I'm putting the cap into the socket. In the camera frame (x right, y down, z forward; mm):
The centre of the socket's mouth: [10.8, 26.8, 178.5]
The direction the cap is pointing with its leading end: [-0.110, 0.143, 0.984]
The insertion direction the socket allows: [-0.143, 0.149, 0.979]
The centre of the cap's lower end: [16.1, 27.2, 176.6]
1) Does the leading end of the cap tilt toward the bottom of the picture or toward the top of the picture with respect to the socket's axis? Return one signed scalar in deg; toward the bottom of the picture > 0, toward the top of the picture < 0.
0

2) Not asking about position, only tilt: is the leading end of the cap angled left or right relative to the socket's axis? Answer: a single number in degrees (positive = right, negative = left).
2

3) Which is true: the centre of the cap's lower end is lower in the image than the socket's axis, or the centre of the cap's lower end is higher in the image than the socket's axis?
Lower

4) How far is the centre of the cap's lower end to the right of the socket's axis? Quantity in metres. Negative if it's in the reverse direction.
0.005
